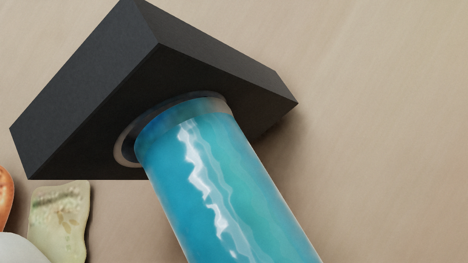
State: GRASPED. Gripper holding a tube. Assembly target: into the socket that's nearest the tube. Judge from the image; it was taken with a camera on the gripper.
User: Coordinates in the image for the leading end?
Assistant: (181, 128)
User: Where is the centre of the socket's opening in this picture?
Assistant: (173, 131)
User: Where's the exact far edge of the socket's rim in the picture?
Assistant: (183, 150)
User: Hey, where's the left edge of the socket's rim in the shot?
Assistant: (124, 158)
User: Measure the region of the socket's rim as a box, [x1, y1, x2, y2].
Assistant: [121, 96, 220, 163]
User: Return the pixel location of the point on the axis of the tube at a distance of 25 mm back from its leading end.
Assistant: (206, 174)
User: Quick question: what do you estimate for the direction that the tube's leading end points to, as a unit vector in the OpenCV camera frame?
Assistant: [-0.48, -0.78, 0.40]
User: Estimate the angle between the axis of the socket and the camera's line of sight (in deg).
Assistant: 63.7°
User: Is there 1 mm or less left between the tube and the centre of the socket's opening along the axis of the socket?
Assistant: yes
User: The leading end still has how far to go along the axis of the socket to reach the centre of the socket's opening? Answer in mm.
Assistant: 0.8 mm
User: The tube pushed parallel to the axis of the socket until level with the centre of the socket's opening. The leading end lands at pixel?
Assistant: (180, 127)
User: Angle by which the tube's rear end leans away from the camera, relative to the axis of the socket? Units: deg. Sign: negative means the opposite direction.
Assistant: -1.4
